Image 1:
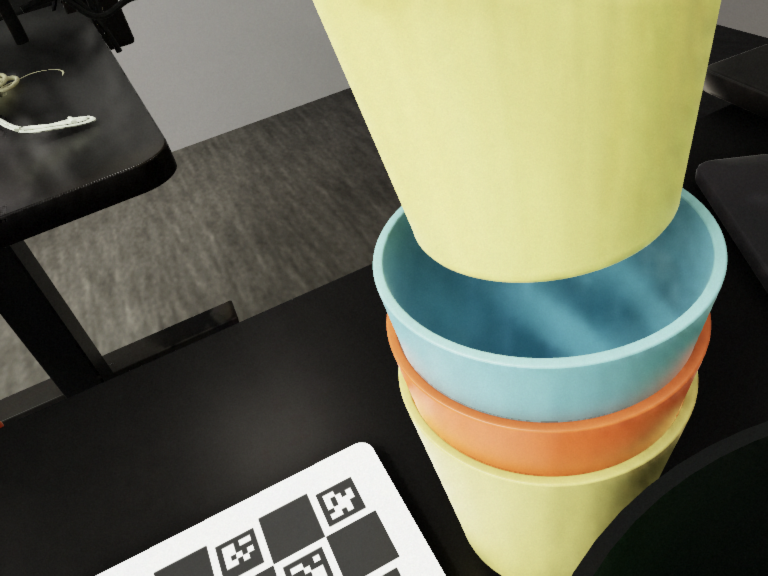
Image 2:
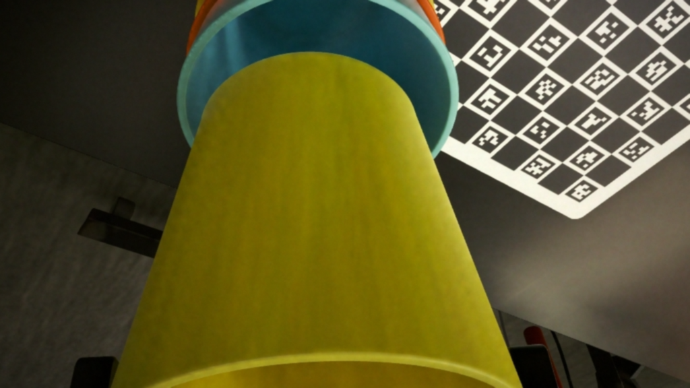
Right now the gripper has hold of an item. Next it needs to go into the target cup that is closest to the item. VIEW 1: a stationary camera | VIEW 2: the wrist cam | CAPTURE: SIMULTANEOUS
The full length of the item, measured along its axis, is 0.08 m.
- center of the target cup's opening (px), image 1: [537, 239]
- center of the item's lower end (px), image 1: [538, 207]
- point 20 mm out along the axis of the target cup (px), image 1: [536, 163]
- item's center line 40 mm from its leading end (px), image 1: [518, 28]
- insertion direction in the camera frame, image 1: [0.17, 0.75, 0.64]
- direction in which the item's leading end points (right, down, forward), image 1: [0.25, 0.77, 0.59]
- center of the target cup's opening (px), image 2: [320, 116]
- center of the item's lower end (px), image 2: [310, 134]
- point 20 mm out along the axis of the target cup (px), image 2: [323, 165]
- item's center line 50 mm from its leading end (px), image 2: [314, 297]
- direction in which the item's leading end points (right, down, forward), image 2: [-0.06, -0.78, 0.62]
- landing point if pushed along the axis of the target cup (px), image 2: [309, 118]
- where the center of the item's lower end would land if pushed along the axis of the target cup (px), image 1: [539, 231]
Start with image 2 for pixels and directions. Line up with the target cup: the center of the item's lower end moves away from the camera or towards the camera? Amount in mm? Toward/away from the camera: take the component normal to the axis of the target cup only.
towards, 0.7 mm
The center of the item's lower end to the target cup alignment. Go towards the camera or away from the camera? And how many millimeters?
towards, 0.7 mm
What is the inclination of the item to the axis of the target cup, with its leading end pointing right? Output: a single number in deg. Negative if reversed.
+1
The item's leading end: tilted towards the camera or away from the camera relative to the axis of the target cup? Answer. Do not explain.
towards
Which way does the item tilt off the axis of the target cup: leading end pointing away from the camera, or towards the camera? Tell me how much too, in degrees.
towards, 5°
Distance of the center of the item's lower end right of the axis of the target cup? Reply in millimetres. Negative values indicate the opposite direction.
-3.1
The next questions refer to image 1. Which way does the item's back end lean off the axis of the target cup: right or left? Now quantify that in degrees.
left, 5°
